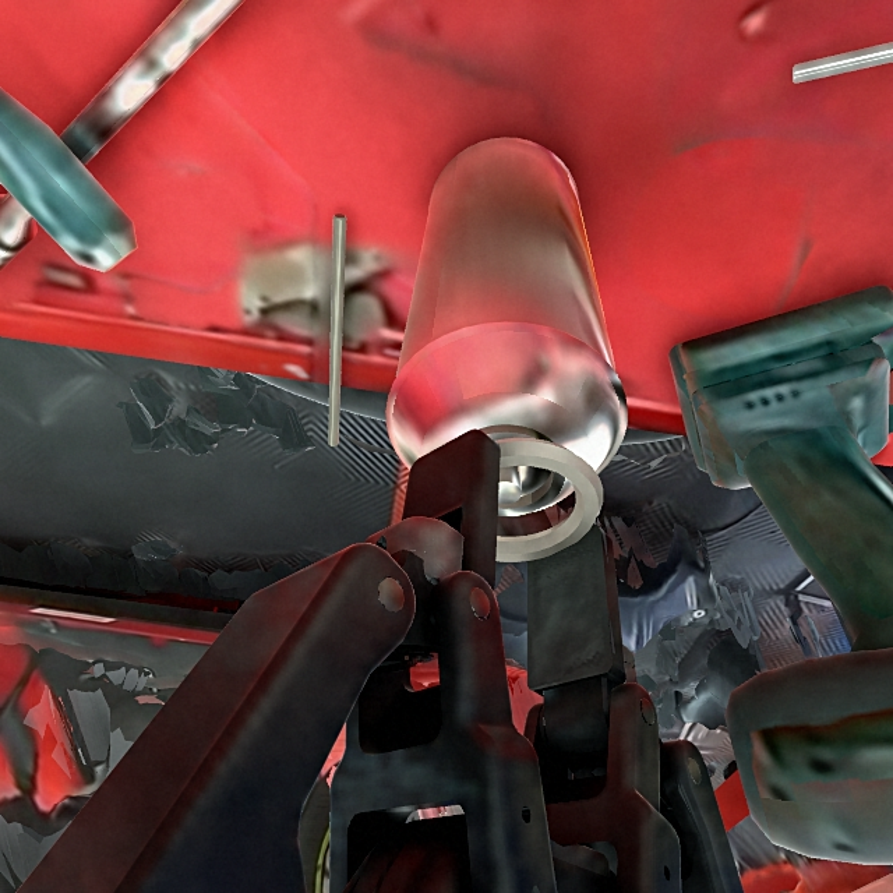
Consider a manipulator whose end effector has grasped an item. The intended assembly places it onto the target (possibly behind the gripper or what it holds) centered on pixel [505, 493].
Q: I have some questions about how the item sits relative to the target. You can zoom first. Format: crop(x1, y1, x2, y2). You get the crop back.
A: crop(380, 290, 650, 560)
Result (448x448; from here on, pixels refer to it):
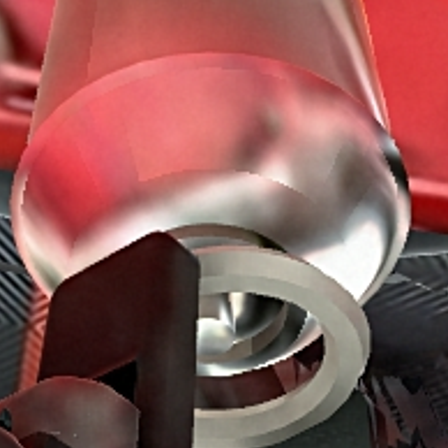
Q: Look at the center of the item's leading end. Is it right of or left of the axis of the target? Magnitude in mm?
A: right, 2 mm
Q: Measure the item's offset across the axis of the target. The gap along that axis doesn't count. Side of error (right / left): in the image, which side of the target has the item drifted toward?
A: Right
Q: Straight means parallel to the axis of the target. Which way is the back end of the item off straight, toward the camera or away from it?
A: Away from the camera, by 2°.
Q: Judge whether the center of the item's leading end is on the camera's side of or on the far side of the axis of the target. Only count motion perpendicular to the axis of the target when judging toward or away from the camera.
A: camera's side
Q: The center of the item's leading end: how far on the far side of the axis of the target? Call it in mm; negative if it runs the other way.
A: -2
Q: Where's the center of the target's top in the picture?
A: [208, 337]
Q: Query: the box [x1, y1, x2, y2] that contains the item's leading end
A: [86, 241, 361, 426]
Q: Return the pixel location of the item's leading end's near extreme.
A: [222, 240]
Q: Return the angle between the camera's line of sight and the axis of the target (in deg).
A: 46°
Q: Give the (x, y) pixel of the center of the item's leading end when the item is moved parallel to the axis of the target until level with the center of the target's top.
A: [223, 327]
